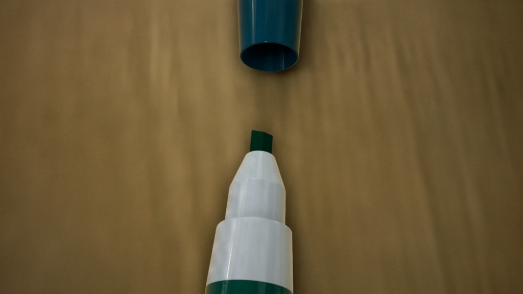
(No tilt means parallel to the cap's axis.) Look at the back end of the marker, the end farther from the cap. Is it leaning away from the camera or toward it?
Toward it
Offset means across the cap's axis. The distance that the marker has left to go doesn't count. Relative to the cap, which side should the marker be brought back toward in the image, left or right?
Right
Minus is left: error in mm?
-1.8 mm
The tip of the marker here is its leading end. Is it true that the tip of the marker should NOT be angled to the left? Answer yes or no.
no
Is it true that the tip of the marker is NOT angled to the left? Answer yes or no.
yes
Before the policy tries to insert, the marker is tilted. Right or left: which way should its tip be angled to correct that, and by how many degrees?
Left, 3 degrees
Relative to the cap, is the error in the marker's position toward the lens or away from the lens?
Away from the lens
